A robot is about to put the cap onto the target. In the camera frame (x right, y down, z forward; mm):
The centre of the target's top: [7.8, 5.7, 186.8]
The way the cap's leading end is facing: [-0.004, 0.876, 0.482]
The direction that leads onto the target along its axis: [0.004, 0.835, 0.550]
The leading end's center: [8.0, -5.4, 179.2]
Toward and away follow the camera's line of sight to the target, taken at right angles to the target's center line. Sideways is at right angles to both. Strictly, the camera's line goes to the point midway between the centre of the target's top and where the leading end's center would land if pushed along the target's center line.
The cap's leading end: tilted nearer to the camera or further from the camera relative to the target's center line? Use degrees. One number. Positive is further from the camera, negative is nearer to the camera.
-4.5
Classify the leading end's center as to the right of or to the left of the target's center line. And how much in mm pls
right, 0.2 mm
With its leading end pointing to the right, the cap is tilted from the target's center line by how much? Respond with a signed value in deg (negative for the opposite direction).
-0.2
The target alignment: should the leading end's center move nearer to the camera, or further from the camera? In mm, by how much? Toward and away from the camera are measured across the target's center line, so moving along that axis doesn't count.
further, 0.2 mm
